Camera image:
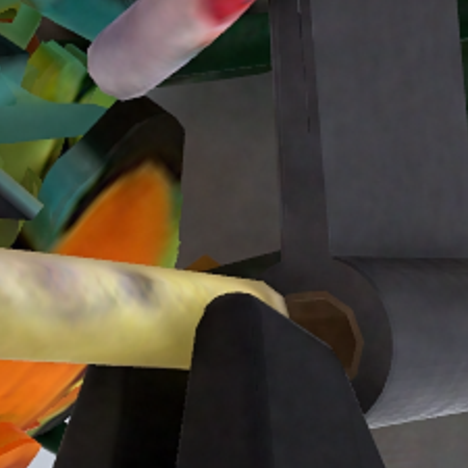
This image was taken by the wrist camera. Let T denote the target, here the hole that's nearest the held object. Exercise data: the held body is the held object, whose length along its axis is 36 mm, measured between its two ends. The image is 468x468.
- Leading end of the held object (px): [267, 328]
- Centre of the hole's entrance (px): [309, 345]
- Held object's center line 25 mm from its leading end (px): [15, 307]
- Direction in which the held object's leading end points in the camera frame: [0.60, 0.03, 0.80]
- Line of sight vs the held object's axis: 36 deg
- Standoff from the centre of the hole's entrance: 12.7 mm
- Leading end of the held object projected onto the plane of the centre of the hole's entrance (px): [346, 324]

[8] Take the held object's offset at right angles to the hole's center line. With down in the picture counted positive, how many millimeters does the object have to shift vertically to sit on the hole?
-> 1.4 mm

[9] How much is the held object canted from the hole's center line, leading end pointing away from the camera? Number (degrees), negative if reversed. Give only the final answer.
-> -8

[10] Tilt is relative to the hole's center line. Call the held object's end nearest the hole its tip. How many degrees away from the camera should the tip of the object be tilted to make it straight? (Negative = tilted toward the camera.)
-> 8°

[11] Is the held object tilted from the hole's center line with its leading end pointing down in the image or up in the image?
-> Down

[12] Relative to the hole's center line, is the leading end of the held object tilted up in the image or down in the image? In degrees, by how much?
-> Down, 5 deg

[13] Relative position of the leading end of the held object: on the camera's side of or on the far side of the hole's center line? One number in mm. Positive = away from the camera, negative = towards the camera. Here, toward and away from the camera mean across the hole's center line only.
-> -3.2

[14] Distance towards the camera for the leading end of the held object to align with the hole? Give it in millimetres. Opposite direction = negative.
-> -3.2
